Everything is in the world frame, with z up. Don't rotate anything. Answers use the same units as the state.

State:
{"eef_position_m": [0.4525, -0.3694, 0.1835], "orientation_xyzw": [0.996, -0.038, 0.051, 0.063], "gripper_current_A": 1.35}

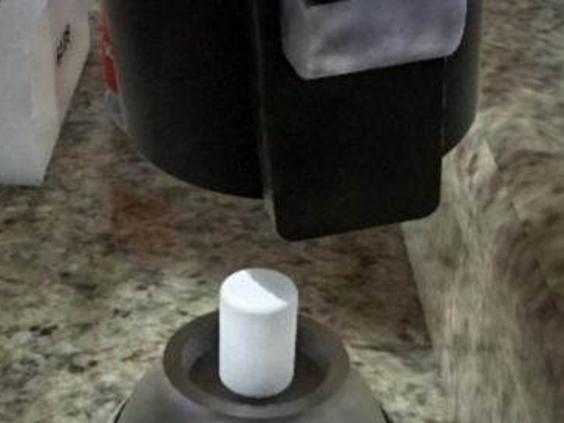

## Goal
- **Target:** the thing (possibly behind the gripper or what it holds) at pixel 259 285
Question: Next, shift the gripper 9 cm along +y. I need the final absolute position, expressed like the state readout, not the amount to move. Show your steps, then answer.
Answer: Now at [0.4525, -0.3694, 0.1835]
Move by [0.0000, 0.0900, 0.0000]
x: 0.4525 + 0.0000 = 0.4525
y: -0.3694 + 0.0900 = -0.2794
z: 0.1835 + 0.0000 = 0.1835
Answer: [0.4525, -0.2794, 0.1835]
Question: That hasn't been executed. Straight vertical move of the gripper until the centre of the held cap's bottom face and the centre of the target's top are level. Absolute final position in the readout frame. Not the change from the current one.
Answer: [0.4525, -0.3694, 0.1565]
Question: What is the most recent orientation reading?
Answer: [0.996, -0.038, 0.051, 0.063]
